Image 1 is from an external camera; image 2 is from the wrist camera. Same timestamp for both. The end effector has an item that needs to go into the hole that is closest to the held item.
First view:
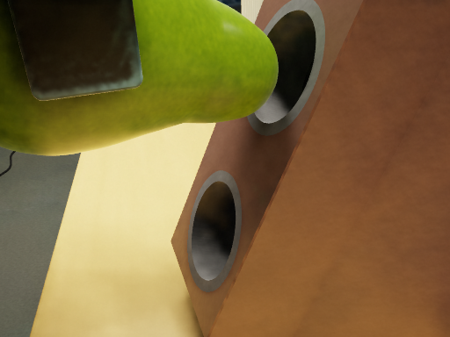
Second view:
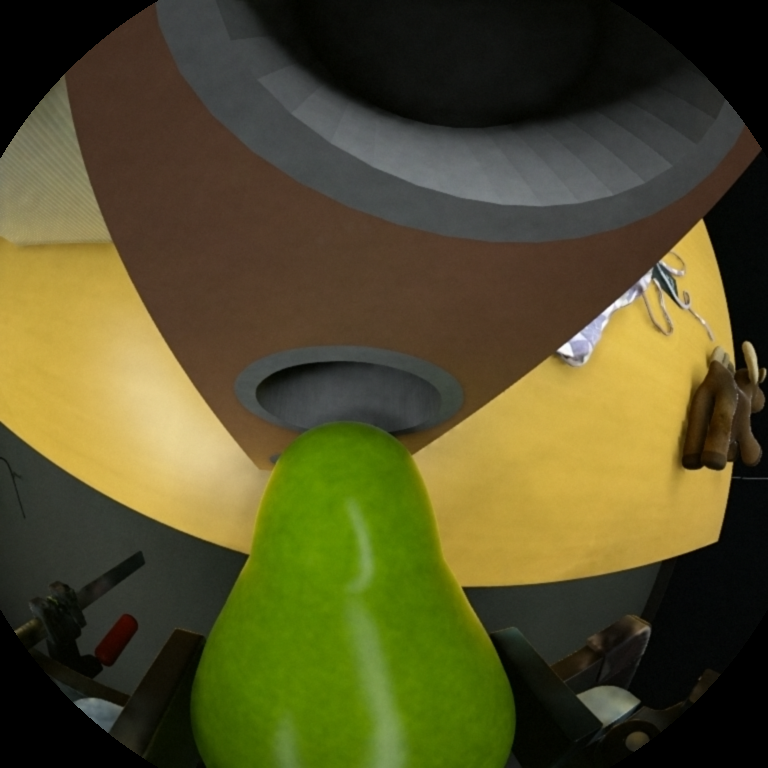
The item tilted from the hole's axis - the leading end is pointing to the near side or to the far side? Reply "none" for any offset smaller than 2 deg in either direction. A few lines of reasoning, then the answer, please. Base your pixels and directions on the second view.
If it were straight, the item would be seen about 72° from end-on
It's seen about 75° from end-on
Its tail end leans 75 - 72 = 3° to the far side, so its leading end points to the near side
=> Near side
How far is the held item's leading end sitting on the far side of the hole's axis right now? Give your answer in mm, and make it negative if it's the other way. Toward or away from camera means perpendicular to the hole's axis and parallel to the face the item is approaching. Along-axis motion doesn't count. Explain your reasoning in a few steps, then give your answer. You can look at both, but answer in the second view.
The second view: leading end at [348, 426], hole at [348, 407]
The first view: leading end at [269, 79], hole at [280, 67]
Let g be the gap along the axis, d the offset away from the second view's camera, and s the offset to the right in the second view
s ≈ 0.0 mm
In the second view it looks 3.9 mm out along the axis: 0.93 g + 0.36 d = 3.9
In the first view it looks 4.7 mm across the axis (down is positive): 1.0 d + 0.03 s = 4.7
Solving: g = 2.4 mm, d = 4.7 mm
=> 4.7
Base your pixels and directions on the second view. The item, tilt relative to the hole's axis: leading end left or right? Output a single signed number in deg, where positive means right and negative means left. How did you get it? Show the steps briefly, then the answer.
Leading end at [348, 426]
50 mm back along its center line: [349, 656]
If it were straight, that would be at [346, 661]
The difference has a component of 4.0 px right
At about 5.04 px/mm, that's 4.0 / 5.04 = 0.8 mm
Its tail end leans asin(0.8 / 50) = 1° that way, so its leading end points left
=> -1
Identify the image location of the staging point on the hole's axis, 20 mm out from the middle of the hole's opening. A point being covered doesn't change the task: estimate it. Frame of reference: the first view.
[225, 49]
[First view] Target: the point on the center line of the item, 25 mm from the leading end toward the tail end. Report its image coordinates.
[198, 62]
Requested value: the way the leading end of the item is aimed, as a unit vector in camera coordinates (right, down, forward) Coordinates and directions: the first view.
[0.89, 0.12, 0.43]
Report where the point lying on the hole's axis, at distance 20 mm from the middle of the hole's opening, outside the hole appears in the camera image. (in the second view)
[345, 510]
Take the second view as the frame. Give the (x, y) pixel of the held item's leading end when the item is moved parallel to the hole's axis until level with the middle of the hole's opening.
[348, 415]
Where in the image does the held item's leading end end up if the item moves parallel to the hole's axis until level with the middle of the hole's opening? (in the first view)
[275, 81]
